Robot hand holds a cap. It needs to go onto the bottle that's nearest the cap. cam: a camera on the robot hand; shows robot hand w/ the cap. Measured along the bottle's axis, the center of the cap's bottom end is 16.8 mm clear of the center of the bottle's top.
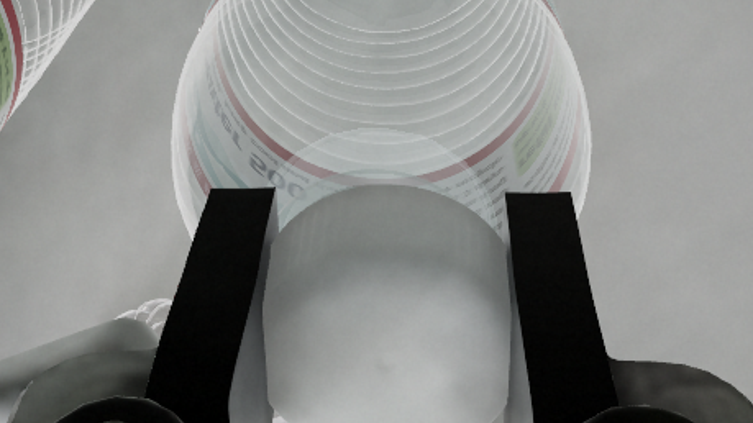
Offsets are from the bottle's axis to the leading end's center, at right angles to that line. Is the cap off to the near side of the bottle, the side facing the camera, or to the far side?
near

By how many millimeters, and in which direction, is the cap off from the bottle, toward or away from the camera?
8 mm toward the camera
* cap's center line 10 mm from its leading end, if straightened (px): (388, 351)
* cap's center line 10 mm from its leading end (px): (386, 354)
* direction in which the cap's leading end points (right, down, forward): [0.05, -0.46, 0.88]
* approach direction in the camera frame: [0.04, -0.43, 0.90]
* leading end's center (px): (388, 296)
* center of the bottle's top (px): (374, 277)

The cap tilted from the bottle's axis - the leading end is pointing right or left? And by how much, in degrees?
right, 1°

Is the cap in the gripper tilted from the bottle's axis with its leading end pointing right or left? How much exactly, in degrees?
right, 1°
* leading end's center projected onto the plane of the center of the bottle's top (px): (388, 218)

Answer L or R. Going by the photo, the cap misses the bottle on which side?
R

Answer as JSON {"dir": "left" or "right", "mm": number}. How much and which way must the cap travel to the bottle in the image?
{"dir": "left", "mm": 2}

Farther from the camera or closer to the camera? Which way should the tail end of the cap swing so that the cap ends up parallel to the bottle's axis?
closer
